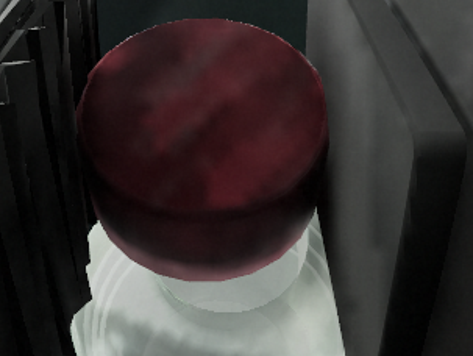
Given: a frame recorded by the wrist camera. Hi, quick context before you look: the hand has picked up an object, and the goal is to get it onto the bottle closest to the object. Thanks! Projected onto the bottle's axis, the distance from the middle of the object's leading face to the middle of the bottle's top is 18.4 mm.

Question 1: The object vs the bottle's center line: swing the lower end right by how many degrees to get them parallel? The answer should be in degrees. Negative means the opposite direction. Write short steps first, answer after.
Lower end at (204, 182)
10 mm back along its center line: (203, 128)
If it were straight, that would be at (203, 142)
The difference has a component of 0.5 px left
At about 10.06 px/mm, that's 0.5 / 10.06 = 0.0 mm
Its upper end leans asin(0.0 / 10) = 0° that way
Final answer: 0
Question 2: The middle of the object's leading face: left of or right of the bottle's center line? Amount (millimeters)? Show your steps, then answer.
Lower end at (204, 182), bottle at (227, 233)
Gap along the axis ≈ 18.4 mm
Pushed straight on, it lands at (206, 236)
Its miss has a component of 21.0 px left
Scale that way ≈ 7.4 px/mm
Offset = 21.0 / 7.4 = 2.8 mm
Final answer: Left, 2.8 mm
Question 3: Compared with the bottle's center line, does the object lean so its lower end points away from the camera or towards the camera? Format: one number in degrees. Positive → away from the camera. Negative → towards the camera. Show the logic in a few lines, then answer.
If it were straight, the object would be seen about 24° from end-on
It's seen about 32° from end-on
Its upper end leans 32 - 24 = 8° away from the camera, so its lower end points towards the camera
Final answer: -8
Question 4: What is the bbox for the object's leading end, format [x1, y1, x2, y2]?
[92, 94, 318, 285]
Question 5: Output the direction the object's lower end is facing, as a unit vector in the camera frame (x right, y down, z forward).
[0.00, 0.54, 0.84]
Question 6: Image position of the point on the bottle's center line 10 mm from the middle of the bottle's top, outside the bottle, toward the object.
(229, 206)
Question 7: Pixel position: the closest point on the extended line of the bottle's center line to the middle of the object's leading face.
(230, 178)
